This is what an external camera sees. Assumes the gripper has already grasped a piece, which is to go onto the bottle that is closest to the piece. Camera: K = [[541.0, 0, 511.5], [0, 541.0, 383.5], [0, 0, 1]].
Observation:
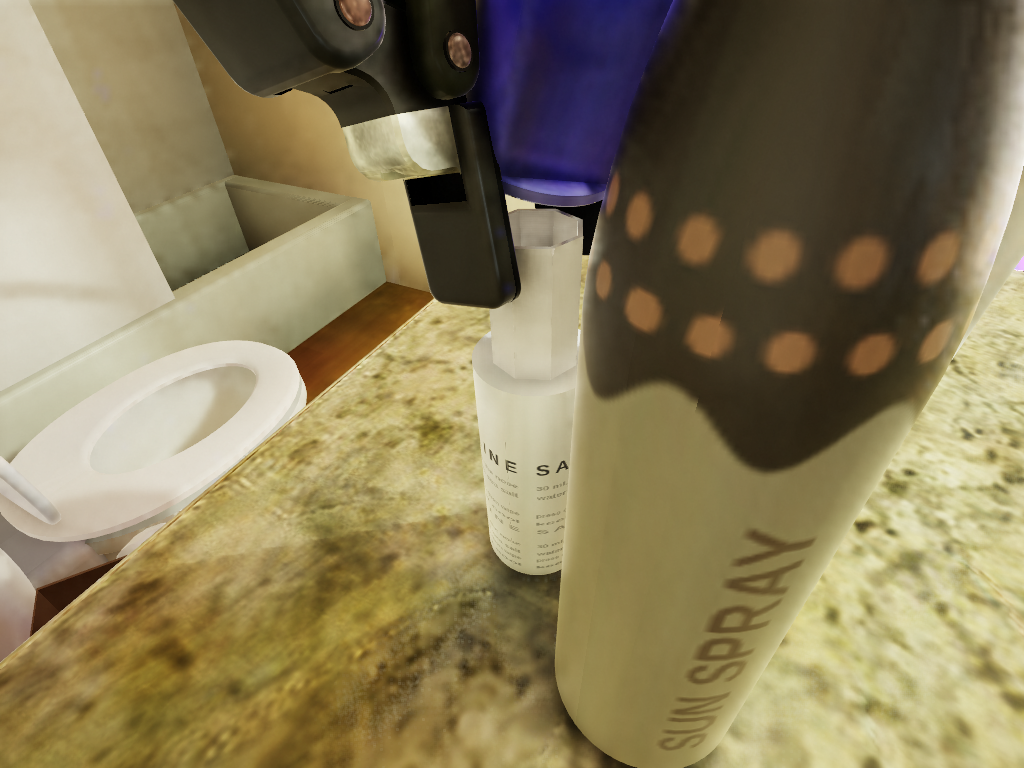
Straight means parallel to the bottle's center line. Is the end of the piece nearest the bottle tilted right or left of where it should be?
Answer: left
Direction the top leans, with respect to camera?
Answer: Toward the camera.
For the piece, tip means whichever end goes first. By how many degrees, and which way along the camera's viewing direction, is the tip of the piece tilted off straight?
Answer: 7° away from the camera
